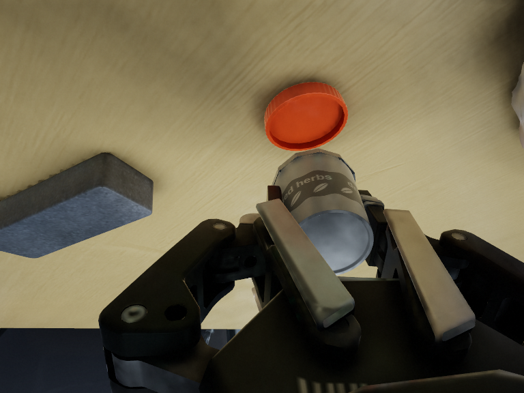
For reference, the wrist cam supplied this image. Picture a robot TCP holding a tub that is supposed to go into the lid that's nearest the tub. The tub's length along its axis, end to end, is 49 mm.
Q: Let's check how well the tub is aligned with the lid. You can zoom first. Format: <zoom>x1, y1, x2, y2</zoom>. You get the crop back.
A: <zoom>140, 20, 430, 310</zoom>
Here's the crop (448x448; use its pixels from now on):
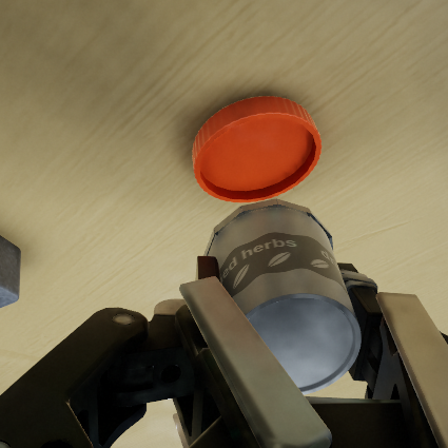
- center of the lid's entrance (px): (257, 162)
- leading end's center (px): (267, 258)
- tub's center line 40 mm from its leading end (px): (288, 327)
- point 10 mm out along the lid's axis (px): (262, 181)
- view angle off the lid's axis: 50°
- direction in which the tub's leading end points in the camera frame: [-0.02, -0.52, 0.85]
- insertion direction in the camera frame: [-0.13, -0.86, 0.50]
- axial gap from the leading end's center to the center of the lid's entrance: 45.7 mm
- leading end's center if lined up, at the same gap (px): (282, 258)
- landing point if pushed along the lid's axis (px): (244, 161)
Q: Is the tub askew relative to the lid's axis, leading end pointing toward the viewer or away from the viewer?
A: away
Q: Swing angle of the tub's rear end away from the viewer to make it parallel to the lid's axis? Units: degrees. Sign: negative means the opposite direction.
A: 29
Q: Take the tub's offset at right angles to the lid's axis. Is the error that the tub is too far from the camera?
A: No
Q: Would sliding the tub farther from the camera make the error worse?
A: No
